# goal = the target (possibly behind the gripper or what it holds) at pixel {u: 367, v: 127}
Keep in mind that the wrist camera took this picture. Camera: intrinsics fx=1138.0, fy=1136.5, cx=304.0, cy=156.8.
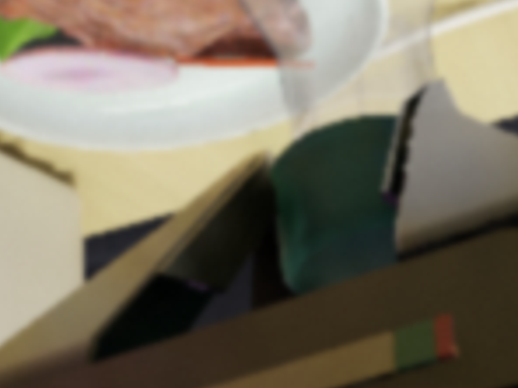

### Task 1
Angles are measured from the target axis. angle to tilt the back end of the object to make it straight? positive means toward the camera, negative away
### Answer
-11.1°
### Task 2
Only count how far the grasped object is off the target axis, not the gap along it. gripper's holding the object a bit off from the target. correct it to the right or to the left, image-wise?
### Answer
to the right
